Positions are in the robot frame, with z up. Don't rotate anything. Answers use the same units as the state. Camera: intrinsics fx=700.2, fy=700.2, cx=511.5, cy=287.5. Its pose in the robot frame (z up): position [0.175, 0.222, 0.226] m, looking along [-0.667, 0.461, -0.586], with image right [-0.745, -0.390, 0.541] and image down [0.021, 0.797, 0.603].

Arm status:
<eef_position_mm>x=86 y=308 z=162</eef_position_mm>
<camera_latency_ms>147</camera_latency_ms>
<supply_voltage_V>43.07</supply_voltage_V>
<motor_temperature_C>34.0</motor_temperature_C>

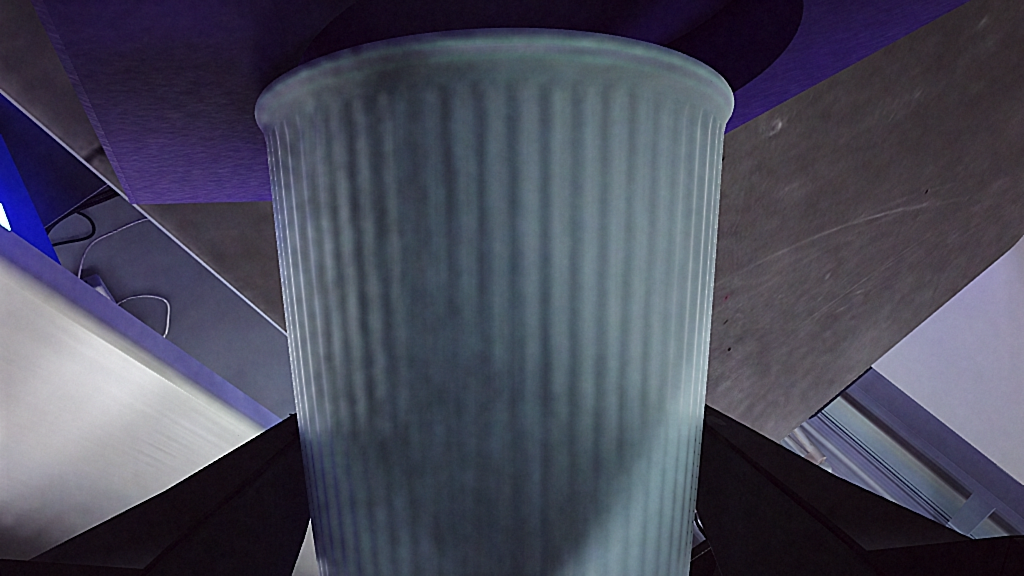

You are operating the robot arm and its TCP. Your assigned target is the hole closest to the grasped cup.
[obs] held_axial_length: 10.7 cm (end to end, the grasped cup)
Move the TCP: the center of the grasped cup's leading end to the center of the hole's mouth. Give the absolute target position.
x=78 y=299 z=162

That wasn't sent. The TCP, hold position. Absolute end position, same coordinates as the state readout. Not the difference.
x=86 y=308 z=162
